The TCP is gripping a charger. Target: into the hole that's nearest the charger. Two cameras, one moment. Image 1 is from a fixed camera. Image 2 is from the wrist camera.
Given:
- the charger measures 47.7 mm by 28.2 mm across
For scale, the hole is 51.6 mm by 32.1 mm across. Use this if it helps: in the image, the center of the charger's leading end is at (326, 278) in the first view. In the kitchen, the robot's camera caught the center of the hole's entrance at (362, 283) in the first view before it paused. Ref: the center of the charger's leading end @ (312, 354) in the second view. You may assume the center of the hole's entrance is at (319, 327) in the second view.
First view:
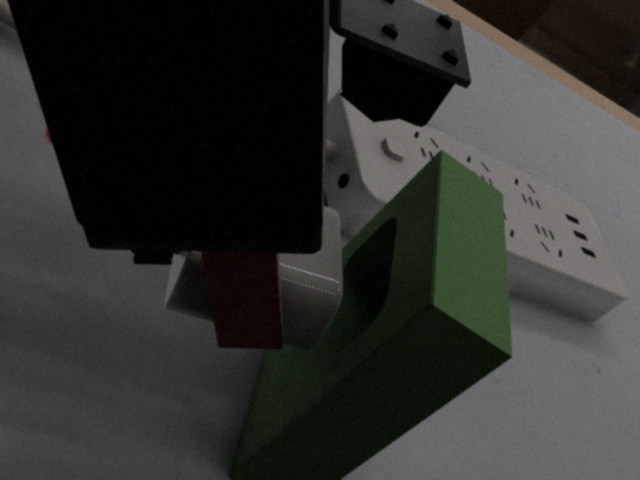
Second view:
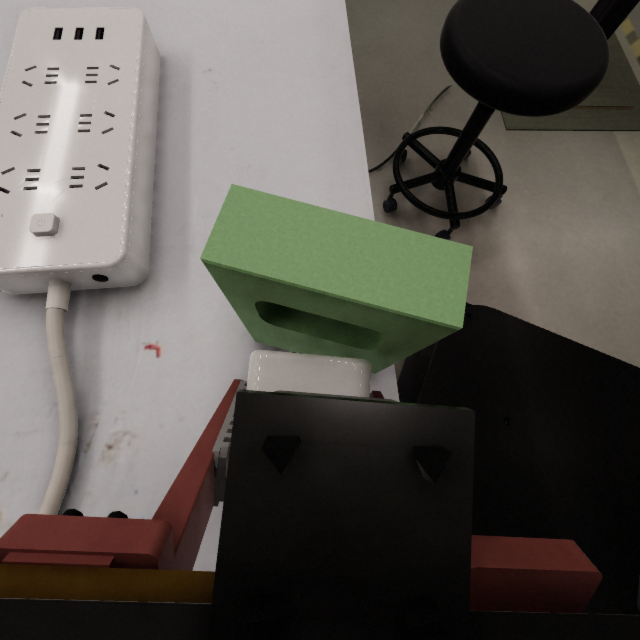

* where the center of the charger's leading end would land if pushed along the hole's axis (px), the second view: (318, 331)
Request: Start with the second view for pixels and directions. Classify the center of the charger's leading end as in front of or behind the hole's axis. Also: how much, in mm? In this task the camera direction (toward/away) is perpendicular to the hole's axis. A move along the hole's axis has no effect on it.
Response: behind, 6.3 mm
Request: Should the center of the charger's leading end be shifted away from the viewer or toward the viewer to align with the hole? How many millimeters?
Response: toward, 6.3 mm
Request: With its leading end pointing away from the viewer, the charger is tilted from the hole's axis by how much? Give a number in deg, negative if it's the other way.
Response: -11
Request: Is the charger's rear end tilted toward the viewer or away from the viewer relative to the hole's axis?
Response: away
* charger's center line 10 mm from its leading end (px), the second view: (309, 379)
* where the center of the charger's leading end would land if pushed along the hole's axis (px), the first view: (351, 294)
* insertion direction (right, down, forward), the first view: [0.81, 0.53, 0.25]
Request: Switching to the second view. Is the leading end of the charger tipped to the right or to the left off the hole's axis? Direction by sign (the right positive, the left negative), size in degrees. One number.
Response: -10
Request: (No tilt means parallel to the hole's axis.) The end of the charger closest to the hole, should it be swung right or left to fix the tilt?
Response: It should be swung right.
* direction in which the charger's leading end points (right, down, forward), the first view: [0.92, 0.30, 0.27]
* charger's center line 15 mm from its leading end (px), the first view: (284, 265)
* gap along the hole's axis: 10.0 mm
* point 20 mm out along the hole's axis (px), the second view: (305, 376)
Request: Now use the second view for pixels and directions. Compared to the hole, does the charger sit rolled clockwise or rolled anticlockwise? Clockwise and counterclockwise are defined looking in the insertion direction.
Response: anticlockwise
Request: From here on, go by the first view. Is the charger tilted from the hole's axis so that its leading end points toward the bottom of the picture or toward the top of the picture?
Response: up
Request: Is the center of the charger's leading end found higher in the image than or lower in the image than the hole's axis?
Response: lower
